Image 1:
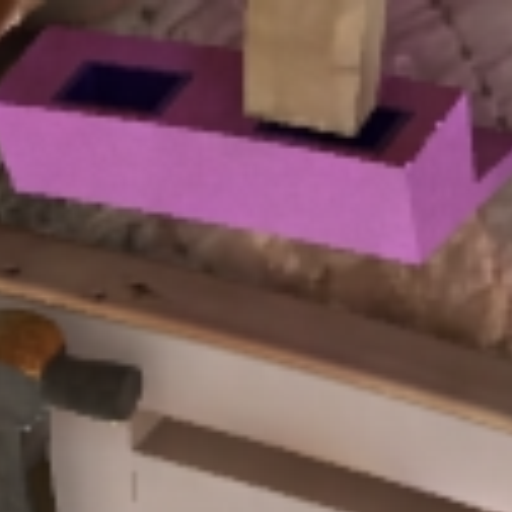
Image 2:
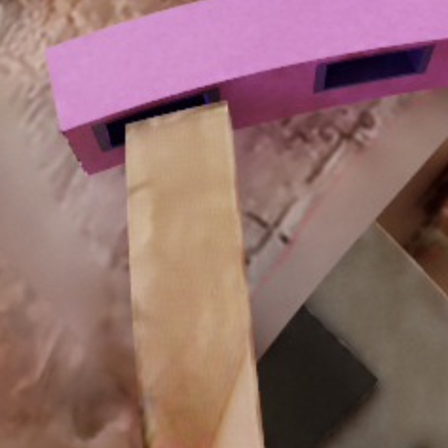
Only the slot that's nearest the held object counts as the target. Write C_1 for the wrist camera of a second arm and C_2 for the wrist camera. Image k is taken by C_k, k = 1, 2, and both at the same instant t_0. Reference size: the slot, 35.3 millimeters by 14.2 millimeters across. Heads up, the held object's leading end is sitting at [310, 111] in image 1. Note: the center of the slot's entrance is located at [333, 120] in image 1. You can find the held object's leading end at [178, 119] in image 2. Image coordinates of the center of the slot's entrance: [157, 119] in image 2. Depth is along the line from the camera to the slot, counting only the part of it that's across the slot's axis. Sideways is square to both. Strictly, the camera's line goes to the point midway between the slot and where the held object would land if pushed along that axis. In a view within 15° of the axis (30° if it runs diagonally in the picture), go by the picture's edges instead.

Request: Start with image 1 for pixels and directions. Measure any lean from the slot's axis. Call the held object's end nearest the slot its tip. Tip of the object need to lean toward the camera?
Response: Yes
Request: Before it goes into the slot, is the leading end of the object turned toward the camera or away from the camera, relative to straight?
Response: away
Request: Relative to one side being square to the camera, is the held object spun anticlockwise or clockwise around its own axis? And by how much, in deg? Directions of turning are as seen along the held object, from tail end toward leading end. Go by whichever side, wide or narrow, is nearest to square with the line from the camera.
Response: 26.3° clockwise
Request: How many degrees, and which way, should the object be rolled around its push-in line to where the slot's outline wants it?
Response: 6.1° clockwise.
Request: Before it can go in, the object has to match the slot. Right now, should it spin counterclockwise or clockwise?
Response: clockwise
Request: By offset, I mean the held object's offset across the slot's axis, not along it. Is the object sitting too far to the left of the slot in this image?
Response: Yes
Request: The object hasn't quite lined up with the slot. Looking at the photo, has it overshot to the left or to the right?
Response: It has overshot to the left.
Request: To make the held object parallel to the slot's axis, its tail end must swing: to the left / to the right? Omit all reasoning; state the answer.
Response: Left
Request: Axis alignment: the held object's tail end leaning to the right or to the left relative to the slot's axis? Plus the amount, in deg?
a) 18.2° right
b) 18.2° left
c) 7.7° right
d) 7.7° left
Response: c
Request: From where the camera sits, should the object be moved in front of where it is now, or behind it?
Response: in front
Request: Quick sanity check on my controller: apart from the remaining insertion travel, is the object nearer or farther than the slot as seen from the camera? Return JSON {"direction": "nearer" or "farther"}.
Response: {"direction": "farther"}
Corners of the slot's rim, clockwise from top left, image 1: [295, 93], [402, 113], [374, 149], [266, 129]
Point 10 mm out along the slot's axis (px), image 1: [329, 94]
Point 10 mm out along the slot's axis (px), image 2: [164, 142]
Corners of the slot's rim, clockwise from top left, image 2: [101, 125], [207, 92], [211, 116], [111, 147]
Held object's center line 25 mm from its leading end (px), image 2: [183, 183]
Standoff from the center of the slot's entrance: 3.2 mm
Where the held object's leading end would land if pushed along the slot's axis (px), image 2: [176, 112]
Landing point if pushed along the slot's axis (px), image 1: [312, 119]
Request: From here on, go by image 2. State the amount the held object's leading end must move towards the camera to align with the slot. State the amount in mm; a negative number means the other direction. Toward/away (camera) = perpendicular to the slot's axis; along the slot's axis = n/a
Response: -0.9
